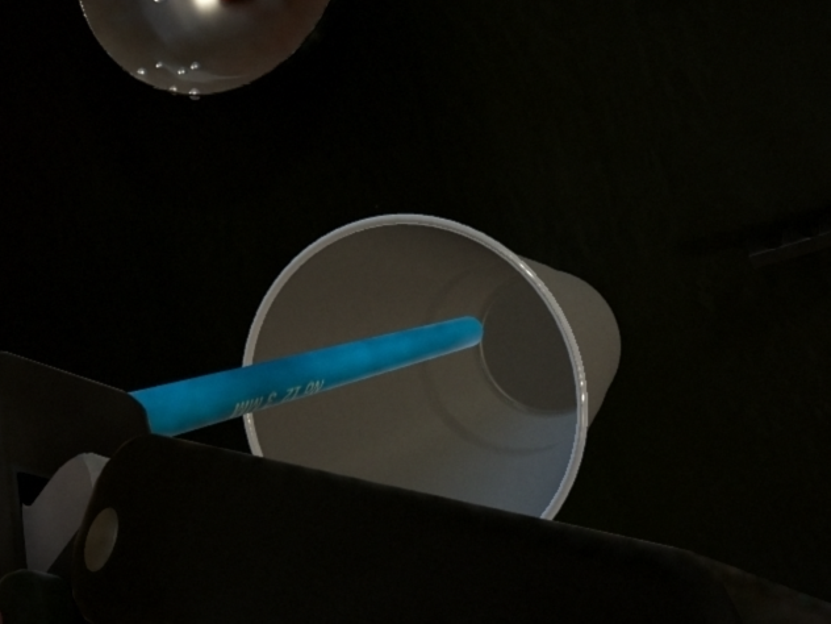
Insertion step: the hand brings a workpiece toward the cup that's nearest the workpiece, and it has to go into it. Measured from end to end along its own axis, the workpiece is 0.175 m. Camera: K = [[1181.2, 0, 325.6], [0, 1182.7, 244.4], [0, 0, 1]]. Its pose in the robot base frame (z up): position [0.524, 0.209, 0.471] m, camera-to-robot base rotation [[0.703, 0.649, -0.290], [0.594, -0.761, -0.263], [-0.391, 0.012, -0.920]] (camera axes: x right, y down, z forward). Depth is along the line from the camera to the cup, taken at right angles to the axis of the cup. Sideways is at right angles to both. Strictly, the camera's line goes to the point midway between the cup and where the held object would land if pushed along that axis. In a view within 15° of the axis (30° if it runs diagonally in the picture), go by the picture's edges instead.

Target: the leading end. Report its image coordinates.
(470, 331)
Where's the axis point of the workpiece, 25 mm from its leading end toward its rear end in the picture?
(433, 340)
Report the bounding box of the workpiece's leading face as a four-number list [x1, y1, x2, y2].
[455, 316, 484, 346]
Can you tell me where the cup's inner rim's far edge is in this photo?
(255, 449)
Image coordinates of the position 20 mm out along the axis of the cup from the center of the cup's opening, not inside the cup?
(376, 409)
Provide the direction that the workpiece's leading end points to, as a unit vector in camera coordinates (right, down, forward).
[0.43, -0.02, 0.90]
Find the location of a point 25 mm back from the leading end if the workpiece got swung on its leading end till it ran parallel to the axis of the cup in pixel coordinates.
(438, 340)
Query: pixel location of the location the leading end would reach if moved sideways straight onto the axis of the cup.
(372, 411)
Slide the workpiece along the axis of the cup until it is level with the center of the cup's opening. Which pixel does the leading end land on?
(494, 324)
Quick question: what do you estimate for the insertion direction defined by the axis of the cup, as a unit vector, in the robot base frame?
[0.00, 0.00, -1.00]
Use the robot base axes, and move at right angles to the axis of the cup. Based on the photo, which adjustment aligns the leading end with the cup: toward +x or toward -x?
-x
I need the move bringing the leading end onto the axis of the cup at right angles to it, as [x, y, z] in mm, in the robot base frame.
[-5.8, -32.0, 0.0]
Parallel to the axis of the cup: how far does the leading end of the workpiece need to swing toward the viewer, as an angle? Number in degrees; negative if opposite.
-3
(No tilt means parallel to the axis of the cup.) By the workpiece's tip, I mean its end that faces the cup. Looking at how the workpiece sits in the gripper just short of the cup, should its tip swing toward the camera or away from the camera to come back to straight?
Its tip should swing 3° away from the camera.
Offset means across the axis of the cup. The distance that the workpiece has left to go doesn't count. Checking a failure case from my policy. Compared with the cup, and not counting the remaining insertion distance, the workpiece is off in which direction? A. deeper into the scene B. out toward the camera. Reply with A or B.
B
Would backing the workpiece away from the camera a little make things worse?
No
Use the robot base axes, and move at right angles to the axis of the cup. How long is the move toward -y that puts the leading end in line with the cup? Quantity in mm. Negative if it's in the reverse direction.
32.0
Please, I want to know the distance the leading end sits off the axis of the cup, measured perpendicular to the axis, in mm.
32.6
